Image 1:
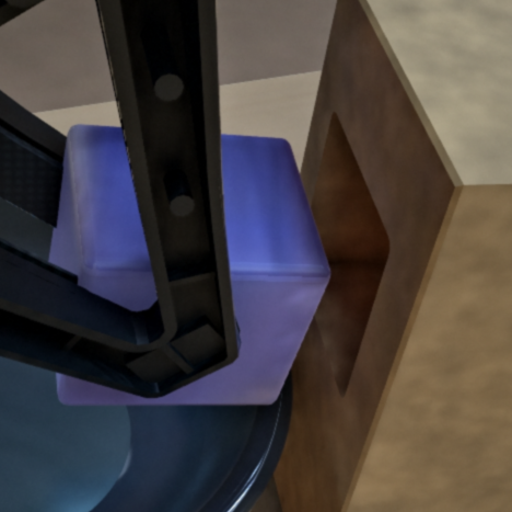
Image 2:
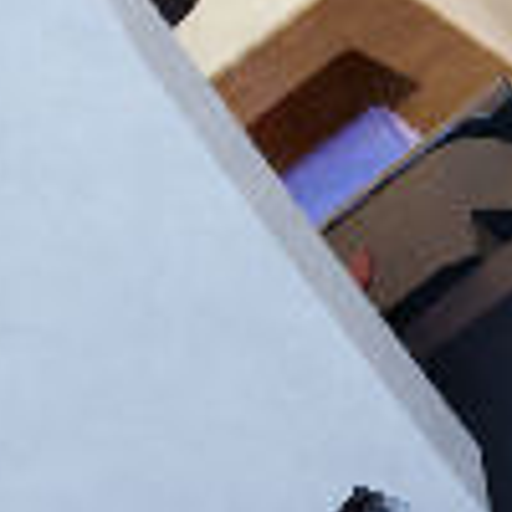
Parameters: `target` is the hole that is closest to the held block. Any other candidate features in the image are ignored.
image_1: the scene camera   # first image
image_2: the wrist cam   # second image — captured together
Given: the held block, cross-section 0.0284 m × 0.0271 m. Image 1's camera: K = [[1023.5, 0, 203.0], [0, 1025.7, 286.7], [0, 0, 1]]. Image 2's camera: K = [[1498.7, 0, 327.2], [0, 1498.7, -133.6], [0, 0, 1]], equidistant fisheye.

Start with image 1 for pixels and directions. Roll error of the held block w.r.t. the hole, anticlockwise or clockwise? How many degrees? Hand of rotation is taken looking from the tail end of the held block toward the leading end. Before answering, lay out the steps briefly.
Across its leading end, its midline runs from (265, 207) to (304, 346)
Matched to the hole, that would run from (264, 211) to (306, 343)
So it's rolled about 3° clockwise
So: 3° clockwise

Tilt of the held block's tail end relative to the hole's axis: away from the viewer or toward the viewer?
toward

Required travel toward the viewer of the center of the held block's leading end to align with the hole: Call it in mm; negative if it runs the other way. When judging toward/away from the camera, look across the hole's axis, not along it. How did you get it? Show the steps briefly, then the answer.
Image 1: leading end at (284, 272), hole at (338, 255)
Image 2: leading end at (331, 188), hole at (304, 134)
Let g be the gap along the axis, d the offset away from image 1's camera, and s the offset downward in image 1
s ≈ 2.2 mm
In image 1 it looks 7.7 mm out along the axis: 0.95 g + 0.31 d = 7.7
In image 2 it looks -0.9 mm across the axis (right is positive): -0.53 d + 0.85 s = -0.9
Solving: g = 6.4 mm, d = 5.2 mm
So: 5.2

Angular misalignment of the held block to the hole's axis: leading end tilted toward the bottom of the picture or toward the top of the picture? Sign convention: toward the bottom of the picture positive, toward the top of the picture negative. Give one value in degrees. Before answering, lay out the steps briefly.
Leading end at (284, 272)
30 mm back along its center line: (74, 265)
If it were straight, that would be at (72, 280)
The difference has a component of 14.5 px toward the top of the picture
At about 7.36 px/mm, that's 14.5 / 7.36 = 2.0 mm
Its tail end leans asin(2.0 / 30) = 4° that way, so its leading end points toward the bottom of the picture
So: 4

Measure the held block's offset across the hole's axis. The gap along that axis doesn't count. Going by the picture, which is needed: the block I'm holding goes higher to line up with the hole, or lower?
higher

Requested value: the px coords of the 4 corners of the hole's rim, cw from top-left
(333, 106), (392, 244), (342, 402), (297, 263)

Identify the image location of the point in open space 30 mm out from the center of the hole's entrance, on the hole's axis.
(122, 262)

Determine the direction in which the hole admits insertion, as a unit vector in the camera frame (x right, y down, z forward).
[0.98, -0.04, 0.18]

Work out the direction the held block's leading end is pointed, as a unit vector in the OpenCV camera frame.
[0.97, 0.03, 0.26]

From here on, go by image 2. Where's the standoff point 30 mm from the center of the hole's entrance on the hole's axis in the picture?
(432, 326)

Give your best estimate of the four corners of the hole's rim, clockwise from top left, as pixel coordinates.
(168, 186), (349, 45), (425, 85), (265, 208)

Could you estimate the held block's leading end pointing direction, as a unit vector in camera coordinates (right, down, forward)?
[-0.49, -0.68, 0.54]

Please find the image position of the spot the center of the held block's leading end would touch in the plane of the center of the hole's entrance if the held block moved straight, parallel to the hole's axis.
(305, 149)

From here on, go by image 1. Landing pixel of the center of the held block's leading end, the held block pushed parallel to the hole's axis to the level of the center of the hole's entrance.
(327, 271)

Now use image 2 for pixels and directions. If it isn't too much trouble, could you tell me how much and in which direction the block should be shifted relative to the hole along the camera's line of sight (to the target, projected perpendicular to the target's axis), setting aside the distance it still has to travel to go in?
5.6 mm toward the camera
